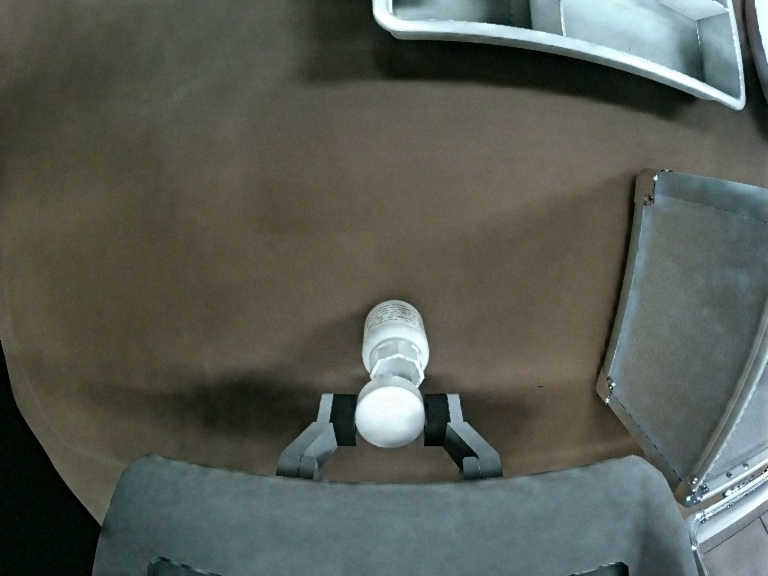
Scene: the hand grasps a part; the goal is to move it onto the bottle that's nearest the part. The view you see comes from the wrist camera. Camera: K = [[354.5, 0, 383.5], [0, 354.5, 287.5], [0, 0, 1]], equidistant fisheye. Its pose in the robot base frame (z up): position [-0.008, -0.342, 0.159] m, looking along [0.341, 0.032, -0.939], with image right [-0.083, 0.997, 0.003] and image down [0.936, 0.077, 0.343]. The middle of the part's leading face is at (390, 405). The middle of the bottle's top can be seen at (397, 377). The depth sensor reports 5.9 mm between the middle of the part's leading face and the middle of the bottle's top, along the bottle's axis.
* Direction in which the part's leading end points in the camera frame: [0.01, -0.11, 0.99]

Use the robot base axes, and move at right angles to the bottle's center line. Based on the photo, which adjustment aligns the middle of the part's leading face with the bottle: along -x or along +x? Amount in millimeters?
-x, 12 mm

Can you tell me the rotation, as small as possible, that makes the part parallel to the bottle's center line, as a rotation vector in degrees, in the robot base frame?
[-2, 13, 0]
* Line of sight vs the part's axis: 26 deg

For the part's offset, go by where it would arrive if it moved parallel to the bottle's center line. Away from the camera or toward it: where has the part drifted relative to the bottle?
Away from it

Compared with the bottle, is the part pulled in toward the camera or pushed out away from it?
Pushed out
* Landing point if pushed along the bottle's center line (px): (389, 397)

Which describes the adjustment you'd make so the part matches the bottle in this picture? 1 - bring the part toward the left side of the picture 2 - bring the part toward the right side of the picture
2

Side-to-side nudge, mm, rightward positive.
4 mm

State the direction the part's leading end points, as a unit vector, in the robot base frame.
[0.23, 0.03, -0.97]
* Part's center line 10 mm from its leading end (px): (390, 415)

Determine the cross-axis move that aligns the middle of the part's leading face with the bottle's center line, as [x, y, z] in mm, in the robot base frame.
[-11.8, 2.2, 0.0]

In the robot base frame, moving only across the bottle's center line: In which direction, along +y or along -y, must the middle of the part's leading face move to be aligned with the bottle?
+y

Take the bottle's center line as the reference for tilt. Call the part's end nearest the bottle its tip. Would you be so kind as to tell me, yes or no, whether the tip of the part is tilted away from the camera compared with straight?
Yes
